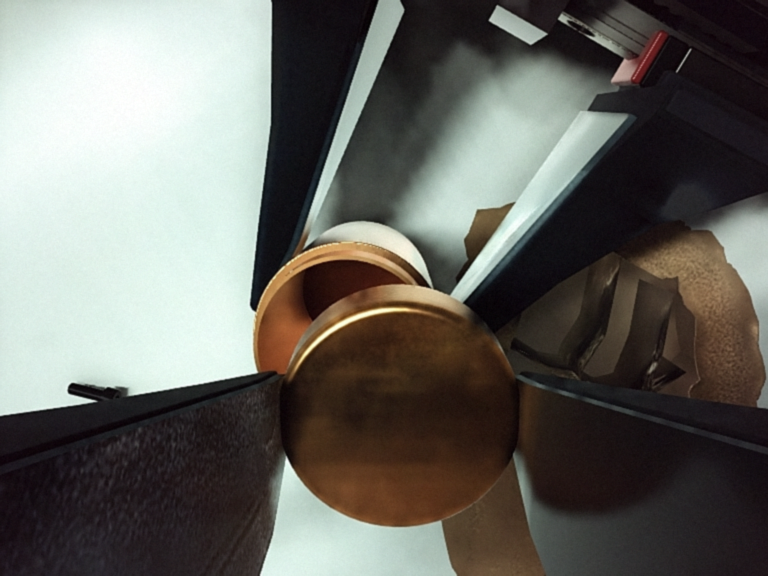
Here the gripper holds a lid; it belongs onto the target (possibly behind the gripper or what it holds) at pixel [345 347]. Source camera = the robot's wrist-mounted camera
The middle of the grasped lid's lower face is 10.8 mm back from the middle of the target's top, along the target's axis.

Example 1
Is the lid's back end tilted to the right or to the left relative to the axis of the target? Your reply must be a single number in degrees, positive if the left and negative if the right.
-1
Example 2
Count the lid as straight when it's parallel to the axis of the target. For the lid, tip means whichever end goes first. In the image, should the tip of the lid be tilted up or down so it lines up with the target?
down
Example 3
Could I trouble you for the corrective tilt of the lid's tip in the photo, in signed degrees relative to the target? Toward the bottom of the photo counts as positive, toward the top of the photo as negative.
+5°
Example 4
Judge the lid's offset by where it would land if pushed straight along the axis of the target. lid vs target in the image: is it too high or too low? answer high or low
low
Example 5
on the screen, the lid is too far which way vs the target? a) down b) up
a
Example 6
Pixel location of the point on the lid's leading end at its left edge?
(286, 392)
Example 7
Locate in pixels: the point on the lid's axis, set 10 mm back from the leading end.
(399, 420)
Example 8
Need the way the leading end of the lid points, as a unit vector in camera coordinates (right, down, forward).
[0.00, -0.24, 0.97]
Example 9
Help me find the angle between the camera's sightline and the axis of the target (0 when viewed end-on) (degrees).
14°
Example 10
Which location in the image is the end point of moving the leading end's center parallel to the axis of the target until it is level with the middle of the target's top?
(397, 372)
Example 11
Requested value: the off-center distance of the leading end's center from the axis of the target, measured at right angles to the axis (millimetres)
9.5 mm
